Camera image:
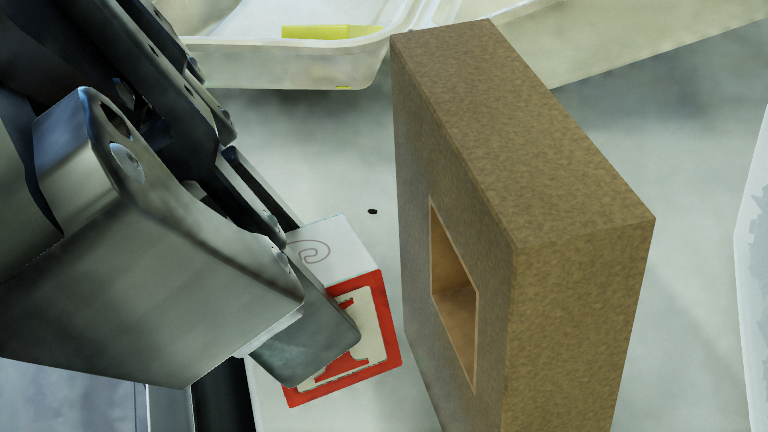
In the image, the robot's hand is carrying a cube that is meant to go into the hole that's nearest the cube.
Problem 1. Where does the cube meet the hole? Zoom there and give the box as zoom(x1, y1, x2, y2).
zoom(260, 90, 590, 420)
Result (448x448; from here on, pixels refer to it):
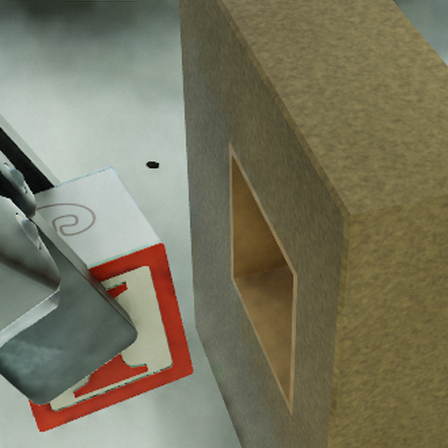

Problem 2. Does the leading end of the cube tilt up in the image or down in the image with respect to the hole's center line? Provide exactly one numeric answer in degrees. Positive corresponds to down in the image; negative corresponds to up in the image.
-8

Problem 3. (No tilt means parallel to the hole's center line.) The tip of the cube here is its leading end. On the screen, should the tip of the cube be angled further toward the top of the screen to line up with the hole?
No

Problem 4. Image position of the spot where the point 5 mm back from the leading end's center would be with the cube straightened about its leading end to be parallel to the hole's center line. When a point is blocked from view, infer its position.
[126, 272]

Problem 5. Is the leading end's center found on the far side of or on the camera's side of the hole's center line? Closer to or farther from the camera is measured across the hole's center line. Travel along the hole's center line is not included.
Far side

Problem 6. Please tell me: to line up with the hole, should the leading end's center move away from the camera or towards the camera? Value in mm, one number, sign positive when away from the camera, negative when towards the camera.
-15.6

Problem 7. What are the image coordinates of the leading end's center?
[152, 266]

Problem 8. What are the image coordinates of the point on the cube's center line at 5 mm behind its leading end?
[127, 275]

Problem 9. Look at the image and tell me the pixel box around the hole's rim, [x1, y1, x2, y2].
[231, 152, 293, 404]

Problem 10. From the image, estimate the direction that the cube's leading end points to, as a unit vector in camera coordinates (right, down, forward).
[0.93, -0.32, 0.19]

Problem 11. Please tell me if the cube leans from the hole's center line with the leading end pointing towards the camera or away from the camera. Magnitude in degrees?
Away, 1°

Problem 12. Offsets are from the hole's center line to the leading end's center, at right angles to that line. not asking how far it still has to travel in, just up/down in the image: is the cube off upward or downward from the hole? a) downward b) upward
b

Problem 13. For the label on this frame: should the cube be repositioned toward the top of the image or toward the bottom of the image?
Bottom

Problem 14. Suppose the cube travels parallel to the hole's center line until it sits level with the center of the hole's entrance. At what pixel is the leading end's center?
[234, 248]

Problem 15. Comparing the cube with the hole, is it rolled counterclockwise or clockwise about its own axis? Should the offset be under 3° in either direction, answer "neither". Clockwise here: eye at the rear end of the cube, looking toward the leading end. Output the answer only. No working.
Counterclockwise

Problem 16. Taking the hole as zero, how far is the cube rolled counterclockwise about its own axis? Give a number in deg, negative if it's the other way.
10

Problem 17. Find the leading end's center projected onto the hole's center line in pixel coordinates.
[172, 297]

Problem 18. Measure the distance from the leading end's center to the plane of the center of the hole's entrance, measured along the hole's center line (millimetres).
15.6 mm
